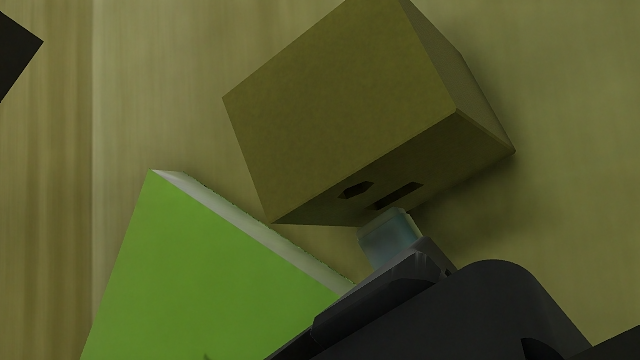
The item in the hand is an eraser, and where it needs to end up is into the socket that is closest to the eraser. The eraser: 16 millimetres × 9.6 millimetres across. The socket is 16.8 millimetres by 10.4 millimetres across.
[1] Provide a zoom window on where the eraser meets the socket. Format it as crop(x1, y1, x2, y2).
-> crop(290, 160, 480, 350)
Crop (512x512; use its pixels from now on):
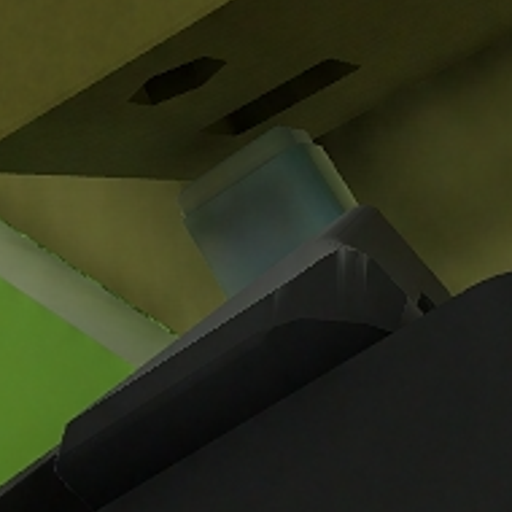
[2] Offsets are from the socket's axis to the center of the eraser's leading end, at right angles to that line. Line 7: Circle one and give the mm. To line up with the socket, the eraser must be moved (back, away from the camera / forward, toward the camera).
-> Forward, toward the camera, 4.3 mm
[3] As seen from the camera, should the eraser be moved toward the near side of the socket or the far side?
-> near
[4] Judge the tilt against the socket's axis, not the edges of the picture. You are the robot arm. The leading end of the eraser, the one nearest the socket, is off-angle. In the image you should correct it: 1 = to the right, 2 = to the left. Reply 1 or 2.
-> 1
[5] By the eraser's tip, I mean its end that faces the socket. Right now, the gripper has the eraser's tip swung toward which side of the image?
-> Left
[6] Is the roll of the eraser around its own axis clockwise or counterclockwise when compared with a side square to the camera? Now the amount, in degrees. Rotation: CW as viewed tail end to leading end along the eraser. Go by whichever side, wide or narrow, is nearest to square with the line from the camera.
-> Counterclockwise, 14°
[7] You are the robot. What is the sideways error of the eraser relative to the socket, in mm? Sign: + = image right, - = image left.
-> -7.0 mm
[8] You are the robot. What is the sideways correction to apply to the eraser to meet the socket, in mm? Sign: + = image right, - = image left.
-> +7.0 mm
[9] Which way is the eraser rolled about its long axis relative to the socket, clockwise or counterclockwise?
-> Clockwise
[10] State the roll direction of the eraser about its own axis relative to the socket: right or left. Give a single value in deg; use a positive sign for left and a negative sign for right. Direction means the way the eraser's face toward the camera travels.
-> -6
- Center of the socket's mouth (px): (280, 99)
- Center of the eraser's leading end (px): (238, 160)
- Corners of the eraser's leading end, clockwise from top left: (169, 195), (281, 120), (304, 125), (197, 197)
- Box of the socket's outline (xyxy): [196, 57, 363, 136]
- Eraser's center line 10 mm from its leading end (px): (285, 238)
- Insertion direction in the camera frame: [-0.37, -0.87, 0.32]
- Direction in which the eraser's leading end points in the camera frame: [-0.48, -0.82, 0.32]
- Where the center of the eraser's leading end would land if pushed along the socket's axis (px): (226, 133)
